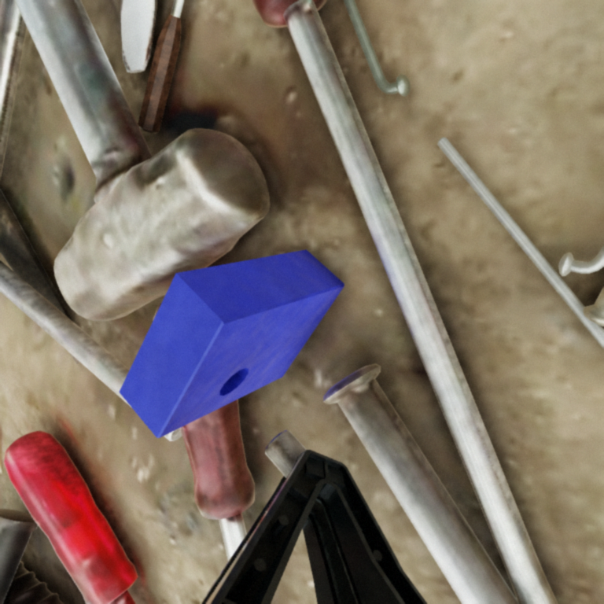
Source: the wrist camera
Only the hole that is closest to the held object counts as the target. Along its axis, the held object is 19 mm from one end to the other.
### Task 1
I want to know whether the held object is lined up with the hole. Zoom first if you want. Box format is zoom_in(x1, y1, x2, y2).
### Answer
zoom_in(140, 330, 300, 490)
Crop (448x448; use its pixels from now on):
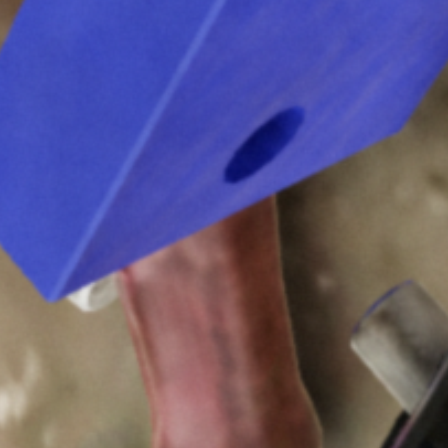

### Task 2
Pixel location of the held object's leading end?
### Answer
(382, 309)

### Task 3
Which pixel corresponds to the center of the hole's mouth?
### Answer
(265, 144)

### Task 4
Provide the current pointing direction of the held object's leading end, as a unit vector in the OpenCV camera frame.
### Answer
[-0.66, -0.64, 0.39]

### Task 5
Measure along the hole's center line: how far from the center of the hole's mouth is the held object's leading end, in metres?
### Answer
0.022 m

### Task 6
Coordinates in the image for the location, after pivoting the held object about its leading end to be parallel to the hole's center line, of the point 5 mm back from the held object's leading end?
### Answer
(413, 343)

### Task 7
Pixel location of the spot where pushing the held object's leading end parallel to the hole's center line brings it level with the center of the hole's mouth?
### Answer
(251, 167)

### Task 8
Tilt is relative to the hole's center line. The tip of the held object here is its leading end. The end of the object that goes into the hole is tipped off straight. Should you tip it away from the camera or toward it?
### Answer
toward

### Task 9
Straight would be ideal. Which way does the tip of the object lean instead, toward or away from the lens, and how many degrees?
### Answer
Away from the lens, 3.7°

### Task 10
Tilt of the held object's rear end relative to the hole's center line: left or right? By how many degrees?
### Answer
Left, 1.3°

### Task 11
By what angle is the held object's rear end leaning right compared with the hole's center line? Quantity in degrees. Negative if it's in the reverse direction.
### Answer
-1.3

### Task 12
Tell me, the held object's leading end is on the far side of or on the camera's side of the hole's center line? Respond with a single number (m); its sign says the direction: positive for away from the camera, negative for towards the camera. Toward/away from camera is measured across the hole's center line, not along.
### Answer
0.003

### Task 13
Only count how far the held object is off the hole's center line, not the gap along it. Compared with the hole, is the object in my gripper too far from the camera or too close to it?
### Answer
It's too far from the camera.
